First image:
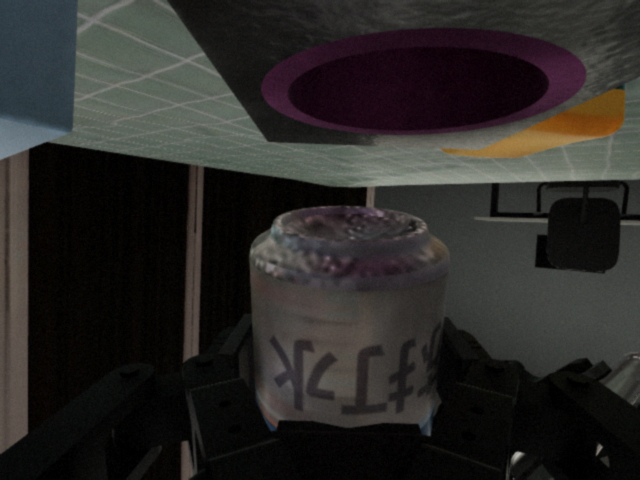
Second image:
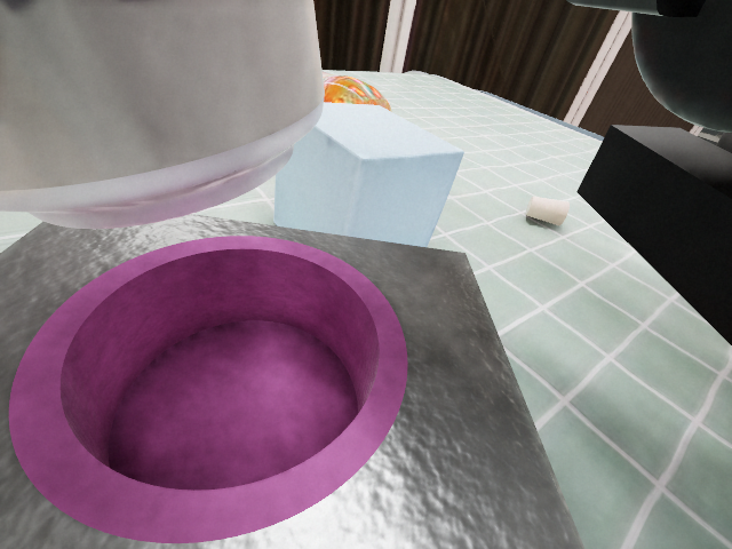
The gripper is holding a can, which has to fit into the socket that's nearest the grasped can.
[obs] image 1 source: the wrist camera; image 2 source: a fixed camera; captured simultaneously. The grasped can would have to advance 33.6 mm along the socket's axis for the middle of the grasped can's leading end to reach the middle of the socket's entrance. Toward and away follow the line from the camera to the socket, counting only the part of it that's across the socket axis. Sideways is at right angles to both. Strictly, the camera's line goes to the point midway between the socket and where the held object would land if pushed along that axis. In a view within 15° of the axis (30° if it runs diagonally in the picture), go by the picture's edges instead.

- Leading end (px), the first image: (349, 220)
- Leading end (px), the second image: (173, 163)

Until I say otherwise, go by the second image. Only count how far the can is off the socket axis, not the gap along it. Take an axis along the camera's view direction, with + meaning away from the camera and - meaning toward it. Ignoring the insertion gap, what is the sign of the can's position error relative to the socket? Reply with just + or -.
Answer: +

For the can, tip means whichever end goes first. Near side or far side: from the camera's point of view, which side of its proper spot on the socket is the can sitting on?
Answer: Far side
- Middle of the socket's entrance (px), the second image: (240, 332)

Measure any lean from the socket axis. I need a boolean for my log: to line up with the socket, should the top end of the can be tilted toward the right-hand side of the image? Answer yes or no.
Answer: yes

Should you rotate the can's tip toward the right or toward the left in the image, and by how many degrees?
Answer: Toward the left, 13°
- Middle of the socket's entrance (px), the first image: (408, 101)
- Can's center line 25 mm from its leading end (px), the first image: (346, 291)
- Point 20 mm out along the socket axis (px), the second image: (236, 267)

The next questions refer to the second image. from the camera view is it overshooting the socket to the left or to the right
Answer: to the left

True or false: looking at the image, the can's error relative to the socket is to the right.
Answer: False
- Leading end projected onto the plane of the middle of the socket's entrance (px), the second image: (194, 285)
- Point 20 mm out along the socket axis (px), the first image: (405, 173)
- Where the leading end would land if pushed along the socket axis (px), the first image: (353, 115)

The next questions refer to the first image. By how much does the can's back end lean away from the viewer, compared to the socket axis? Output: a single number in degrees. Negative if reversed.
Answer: 14
